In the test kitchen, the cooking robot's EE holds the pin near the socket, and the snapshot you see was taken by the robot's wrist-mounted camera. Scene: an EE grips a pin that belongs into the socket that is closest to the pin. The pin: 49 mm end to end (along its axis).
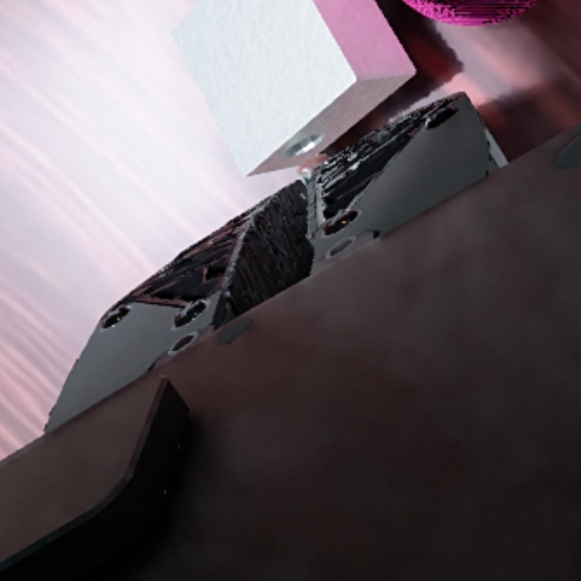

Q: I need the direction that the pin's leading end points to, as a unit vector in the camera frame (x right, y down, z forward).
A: [-0.48, -0.82, 0.30]
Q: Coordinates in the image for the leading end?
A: [311, 162]
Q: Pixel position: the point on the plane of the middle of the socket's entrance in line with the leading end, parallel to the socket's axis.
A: [304, 150]
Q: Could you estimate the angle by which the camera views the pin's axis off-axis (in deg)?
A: 78°
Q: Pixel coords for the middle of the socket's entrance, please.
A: [304, 145]
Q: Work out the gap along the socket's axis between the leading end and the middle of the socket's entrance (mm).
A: 2.9 mm
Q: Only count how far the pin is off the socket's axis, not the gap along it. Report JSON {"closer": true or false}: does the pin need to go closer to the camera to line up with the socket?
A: {"closer": true}
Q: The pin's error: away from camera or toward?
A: Away from the camera.
